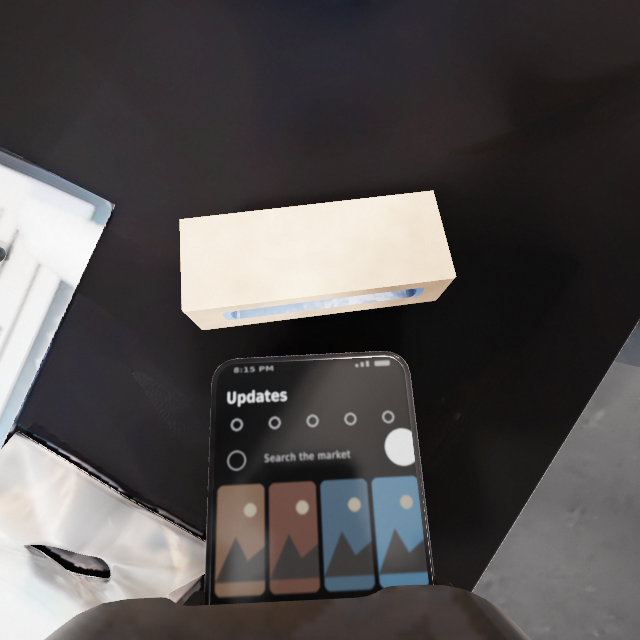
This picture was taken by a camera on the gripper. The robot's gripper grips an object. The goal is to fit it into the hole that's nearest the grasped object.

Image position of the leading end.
(310, 355)
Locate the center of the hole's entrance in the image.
(324, 304)
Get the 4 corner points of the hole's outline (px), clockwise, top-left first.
(228, 311), (418, 288), (412, 297), (234, 319)
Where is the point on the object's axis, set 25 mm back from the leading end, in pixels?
(313, 421)
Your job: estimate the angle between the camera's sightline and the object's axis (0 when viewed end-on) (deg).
79
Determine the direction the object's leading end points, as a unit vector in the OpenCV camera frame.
[-0.05, -0.96, 0.29]
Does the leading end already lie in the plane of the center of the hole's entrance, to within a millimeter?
no
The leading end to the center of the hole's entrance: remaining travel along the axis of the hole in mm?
21.0 mm
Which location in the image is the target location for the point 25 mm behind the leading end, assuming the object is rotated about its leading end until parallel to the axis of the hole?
(318, 421)
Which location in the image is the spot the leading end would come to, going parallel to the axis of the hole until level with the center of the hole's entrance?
(303, 305)
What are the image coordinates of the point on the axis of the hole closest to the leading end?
(331, 353)
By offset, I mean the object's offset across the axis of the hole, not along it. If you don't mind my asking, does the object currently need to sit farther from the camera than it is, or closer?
farther
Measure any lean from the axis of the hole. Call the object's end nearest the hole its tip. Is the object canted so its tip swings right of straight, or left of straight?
Right
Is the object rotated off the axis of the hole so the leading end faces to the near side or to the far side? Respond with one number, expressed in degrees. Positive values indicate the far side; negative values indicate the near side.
-1
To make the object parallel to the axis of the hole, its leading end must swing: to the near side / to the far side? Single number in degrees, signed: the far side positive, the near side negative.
+1
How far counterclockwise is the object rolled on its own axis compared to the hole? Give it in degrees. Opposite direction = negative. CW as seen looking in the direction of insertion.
+1
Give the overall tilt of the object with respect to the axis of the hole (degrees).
5
